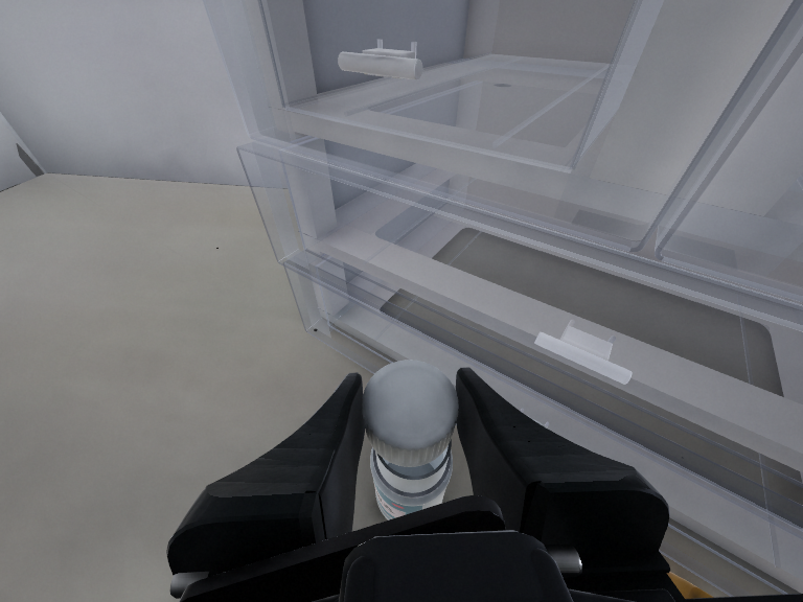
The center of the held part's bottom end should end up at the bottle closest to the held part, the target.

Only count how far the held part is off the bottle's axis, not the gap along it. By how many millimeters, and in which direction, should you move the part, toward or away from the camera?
6 mm toward the camera
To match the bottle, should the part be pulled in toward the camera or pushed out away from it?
Pulled in
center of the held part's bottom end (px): (409, 420)
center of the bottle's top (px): (412, 437)
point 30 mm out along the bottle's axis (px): (415, 399)
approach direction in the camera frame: [-0.01, 0.72, 0.69]
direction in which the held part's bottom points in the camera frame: [0.00, 0.71, 0.70]
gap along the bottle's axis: 2 mm
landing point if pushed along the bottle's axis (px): (409, 423)
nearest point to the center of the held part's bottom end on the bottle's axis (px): (413, 434)
